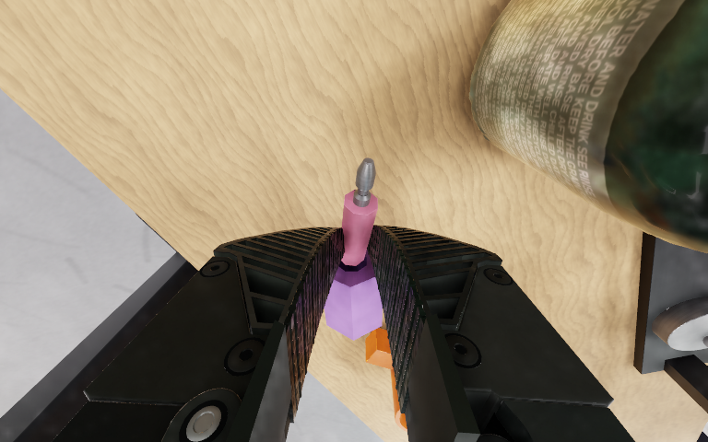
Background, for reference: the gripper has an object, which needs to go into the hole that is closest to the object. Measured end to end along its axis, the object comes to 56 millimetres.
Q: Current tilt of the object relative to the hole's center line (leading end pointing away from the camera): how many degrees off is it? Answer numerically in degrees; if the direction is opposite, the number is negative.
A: 21.8
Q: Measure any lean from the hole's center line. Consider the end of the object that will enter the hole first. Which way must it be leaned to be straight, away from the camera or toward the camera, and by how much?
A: Toward the camera, 21.8°
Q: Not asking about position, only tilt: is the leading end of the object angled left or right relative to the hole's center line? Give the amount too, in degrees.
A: left, 6.6°
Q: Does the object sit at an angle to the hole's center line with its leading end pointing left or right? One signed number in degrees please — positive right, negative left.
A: -6.6
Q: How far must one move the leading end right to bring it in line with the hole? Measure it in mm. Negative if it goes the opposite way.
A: 0.2
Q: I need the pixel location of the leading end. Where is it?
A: (351,254)
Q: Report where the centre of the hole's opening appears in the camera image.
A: (352,261)
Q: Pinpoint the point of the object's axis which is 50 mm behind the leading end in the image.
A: (365,175)
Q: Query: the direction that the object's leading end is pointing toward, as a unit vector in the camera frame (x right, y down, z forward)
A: [-0.10, 0.60, 0.79]
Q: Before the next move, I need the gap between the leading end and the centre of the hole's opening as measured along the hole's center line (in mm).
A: 4.0 mm
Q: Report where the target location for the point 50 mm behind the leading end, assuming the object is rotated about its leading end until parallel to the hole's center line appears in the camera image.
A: (346,148)
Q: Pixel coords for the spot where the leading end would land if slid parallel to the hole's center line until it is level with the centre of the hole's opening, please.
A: (351,260)
